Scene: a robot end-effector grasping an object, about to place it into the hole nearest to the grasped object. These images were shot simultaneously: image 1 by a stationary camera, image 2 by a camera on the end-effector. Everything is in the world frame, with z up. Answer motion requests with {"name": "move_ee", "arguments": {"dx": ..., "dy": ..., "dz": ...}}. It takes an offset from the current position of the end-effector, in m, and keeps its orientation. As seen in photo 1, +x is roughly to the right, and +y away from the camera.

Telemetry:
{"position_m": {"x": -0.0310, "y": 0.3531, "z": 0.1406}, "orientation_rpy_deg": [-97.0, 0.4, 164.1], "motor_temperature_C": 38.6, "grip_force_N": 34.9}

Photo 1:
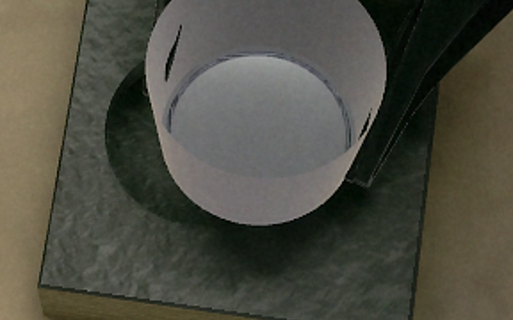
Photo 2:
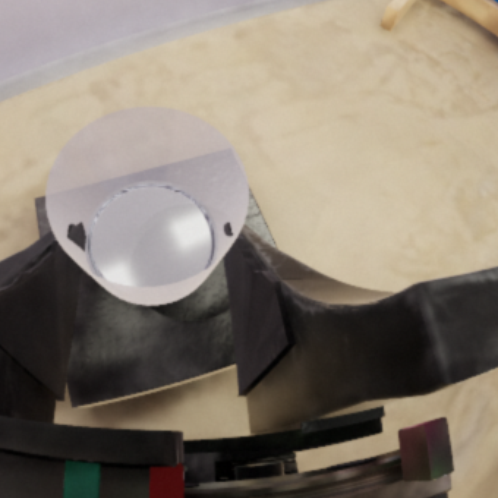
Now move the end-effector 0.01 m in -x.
{"name": "move_ee", "arguments": {"dx": -0.0100, "dy": 0.0000, "dz": 0.0000}}
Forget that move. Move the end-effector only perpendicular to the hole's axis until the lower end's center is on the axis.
{"name": "move_ee", "arguments": {"dx": -0.0156, "dy": 0.0056, "dz": 0.0000}}
